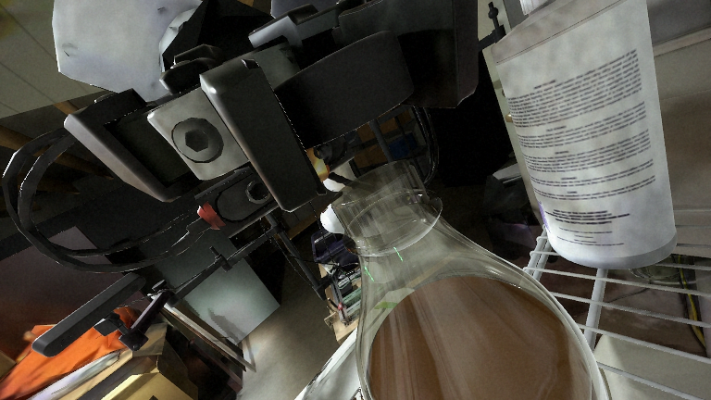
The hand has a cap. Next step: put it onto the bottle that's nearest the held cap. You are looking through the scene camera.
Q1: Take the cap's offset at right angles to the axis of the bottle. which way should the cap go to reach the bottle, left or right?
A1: left
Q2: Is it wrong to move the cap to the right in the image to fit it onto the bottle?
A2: Yes
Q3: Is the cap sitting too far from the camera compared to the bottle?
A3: No
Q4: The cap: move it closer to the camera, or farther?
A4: Farther
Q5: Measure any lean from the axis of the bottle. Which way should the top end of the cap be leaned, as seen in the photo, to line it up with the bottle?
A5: Left
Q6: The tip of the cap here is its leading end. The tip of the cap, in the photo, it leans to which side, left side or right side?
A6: left
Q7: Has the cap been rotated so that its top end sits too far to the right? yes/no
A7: yes
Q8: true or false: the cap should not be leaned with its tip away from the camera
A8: true
